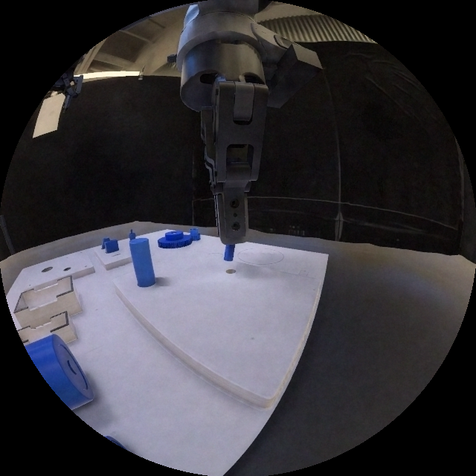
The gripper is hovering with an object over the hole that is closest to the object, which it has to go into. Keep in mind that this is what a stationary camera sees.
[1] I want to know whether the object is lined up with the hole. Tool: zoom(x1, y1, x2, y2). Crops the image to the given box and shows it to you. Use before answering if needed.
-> zoom(170, 220, 270, 320)
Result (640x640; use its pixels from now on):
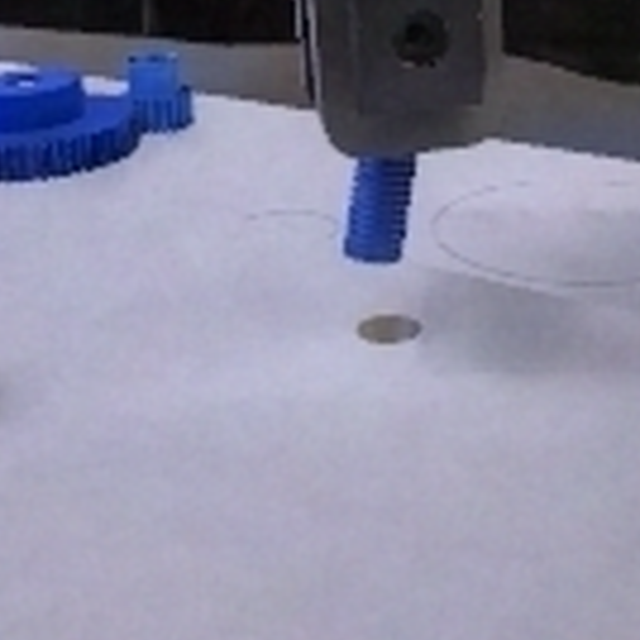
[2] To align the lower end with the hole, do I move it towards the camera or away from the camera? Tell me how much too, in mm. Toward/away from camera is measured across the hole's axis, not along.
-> away, 0.5 mm
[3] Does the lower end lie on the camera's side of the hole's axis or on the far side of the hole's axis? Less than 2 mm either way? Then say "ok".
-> ok
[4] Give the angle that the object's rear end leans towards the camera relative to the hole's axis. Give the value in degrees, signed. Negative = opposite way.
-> -4.6
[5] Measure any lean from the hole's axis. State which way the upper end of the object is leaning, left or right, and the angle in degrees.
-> Right, 10.0 degrees
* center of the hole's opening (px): (389, 328)
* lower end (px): (371, 255)
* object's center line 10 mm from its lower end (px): (383, 182)
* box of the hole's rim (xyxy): [356, 314, 421, 342]
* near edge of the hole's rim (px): (389, 342)
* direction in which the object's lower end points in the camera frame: [-0.16, 0.98, 0.15]
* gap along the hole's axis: 11.1 mm
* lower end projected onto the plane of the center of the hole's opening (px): (374, 330)
